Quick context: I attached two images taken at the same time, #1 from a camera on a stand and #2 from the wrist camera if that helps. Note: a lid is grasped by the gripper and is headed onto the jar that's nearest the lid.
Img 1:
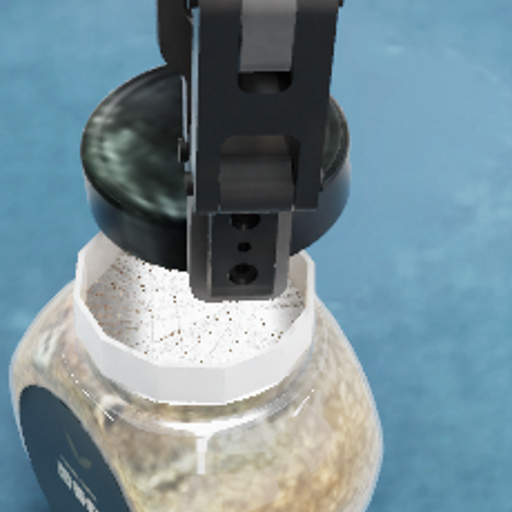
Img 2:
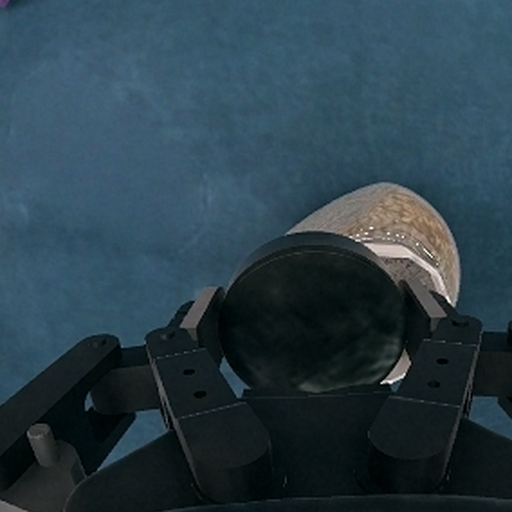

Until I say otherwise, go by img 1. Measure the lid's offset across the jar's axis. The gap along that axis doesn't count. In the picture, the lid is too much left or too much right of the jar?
Too much right
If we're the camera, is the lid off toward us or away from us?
away from us
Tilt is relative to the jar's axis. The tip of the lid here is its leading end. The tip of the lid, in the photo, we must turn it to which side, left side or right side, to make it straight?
left
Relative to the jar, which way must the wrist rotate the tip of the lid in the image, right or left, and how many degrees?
Left, 5 degrees
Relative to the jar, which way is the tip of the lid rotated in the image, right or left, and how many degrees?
Right, 5 degrees
